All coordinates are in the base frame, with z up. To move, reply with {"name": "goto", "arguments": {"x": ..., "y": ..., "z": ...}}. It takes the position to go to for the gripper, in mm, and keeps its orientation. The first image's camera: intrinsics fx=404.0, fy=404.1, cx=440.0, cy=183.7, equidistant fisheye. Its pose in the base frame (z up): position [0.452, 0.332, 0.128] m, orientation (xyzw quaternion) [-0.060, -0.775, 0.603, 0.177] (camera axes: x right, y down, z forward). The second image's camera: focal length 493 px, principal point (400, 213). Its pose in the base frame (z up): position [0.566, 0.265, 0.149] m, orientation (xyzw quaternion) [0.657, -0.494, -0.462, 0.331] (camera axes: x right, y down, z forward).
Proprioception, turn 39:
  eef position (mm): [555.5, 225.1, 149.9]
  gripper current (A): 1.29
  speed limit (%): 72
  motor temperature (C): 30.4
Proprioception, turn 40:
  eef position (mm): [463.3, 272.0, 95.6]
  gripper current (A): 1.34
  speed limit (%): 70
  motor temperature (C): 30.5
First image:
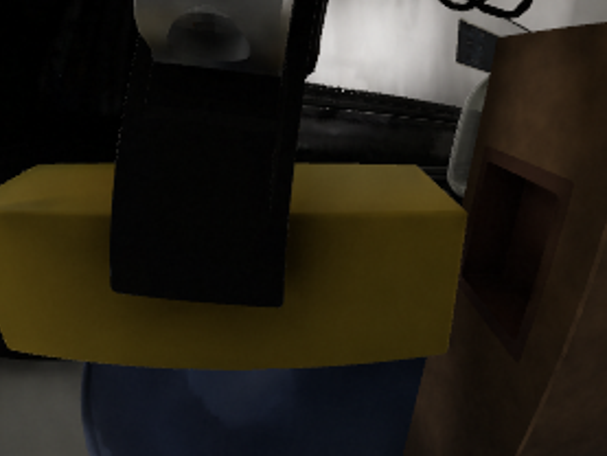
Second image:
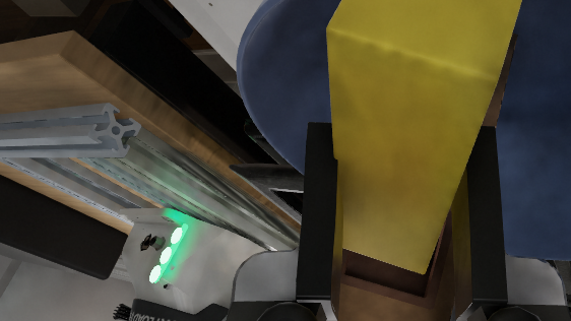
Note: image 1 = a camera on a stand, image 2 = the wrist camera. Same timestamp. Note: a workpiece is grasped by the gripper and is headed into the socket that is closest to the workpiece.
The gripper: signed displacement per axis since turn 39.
[-92.2, 46.9, -54.3]

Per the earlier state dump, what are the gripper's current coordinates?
[463.3, 272.0, 95.6]
